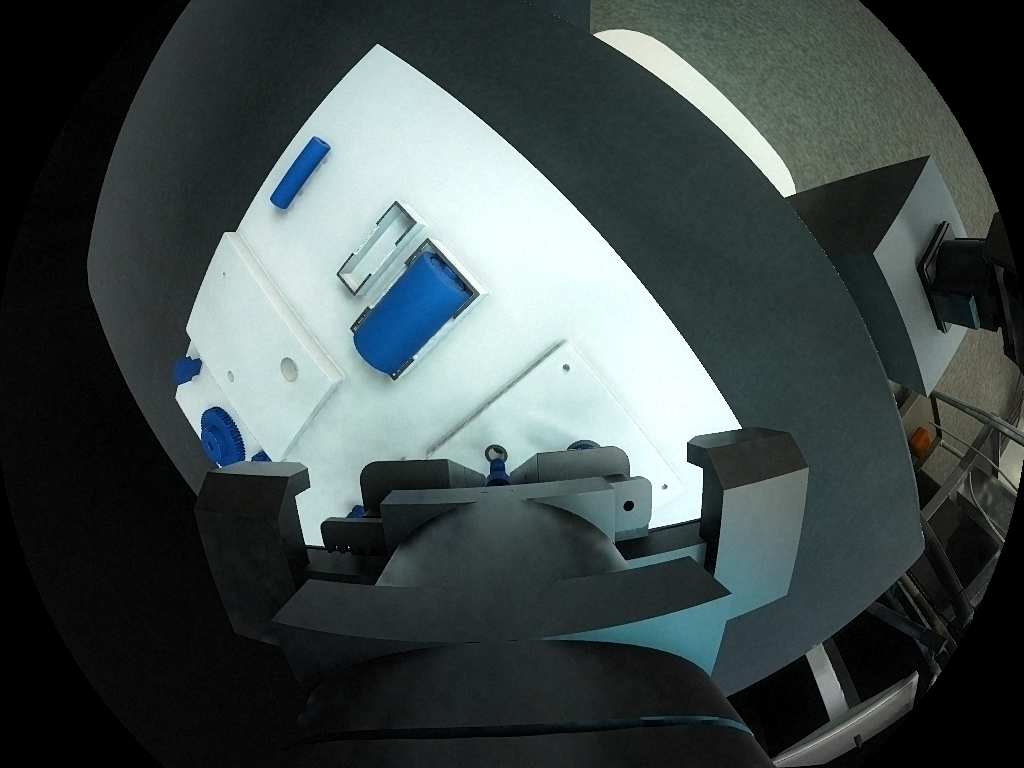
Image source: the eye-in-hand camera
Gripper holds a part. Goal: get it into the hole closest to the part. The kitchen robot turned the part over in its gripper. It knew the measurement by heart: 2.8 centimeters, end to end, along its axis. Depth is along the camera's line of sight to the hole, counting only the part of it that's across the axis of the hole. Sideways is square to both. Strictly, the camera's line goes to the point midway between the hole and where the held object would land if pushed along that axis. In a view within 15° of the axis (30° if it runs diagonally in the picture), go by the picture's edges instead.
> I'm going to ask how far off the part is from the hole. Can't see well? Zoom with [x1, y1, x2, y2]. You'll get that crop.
[450, 430, 550, 530]
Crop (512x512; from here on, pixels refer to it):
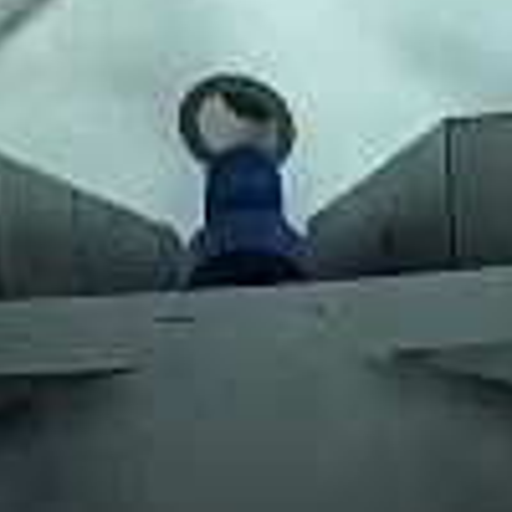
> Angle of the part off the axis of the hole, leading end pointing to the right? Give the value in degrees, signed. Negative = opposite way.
-10
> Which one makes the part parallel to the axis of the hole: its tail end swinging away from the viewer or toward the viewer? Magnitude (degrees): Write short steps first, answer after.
Leading end at (243, 178)
20 mm back along its center line: (246, 265)
If it were straight, that would be at (200, 278)
The difference has a component of 27.0 px toward the viewer
At about 8.39 px/mm, that's 27.0 / 8.39 = 3.2 mm
Its tail end leans asin(3.2 / 20) = 9° that way, so its leading end points away from the viewer
Answer: away, 9°
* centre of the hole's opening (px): (236, 127)
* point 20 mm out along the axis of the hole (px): (194, 219)
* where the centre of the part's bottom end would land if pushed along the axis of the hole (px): (257, 146)
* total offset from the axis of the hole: 3.2 mm
